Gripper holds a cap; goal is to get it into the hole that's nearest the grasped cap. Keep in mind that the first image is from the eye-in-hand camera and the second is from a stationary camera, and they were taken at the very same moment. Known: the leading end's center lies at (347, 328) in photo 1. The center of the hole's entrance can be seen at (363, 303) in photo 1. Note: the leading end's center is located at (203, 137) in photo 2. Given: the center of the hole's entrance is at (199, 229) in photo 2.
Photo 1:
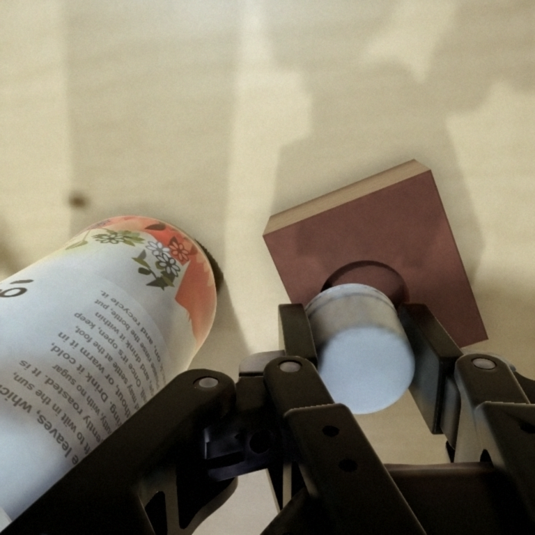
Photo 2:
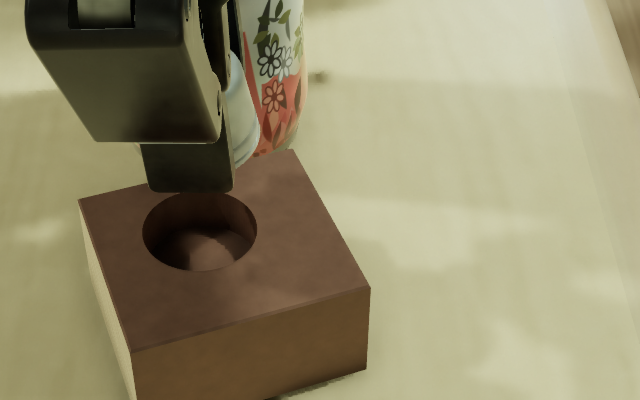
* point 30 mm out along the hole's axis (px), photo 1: (371, 337)
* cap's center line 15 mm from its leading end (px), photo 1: (355, 353)
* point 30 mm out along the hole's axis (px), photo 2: (193, 146)
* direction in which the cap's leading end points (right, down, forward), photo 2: [0.10, 0.65, 0.75]
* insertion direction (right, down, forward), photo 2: [-0.01, 0.74, 0.68]
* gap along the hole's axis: 27 mm
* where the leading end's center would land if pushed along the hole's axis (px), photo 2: (208, 211)
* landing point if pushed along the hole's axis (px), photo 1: (343, 298)
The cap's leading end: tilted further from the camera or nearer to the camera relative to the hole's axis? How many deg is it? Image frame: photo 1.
7 degrees nearer
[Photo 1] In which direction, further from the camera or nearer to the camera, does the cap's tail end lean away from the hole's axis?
further
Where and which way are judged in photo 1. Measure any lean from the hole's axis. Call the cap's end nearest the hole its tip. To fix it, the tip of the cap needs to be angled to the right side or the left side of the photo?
It needs to be angled to the right side.
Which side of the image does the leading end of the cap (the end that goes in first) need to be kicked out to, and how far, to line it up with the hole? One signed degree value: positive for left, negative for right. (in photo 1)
-5°
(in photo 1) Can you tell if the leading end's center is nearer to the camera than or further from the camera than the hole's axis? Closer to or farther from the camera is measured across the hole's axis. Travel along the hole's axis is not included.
nearer
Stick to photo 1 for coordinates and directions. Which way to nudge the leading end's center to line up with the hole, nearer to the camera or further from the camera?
further
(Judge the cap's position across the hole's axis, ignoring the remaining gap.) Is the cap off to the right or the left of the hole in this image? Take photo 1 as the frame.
The left
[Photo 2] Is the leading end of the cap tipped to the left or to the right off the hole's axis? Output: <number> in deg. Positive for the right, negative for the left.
7
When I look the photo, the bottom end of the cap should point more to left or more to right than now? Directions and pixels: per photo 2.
left
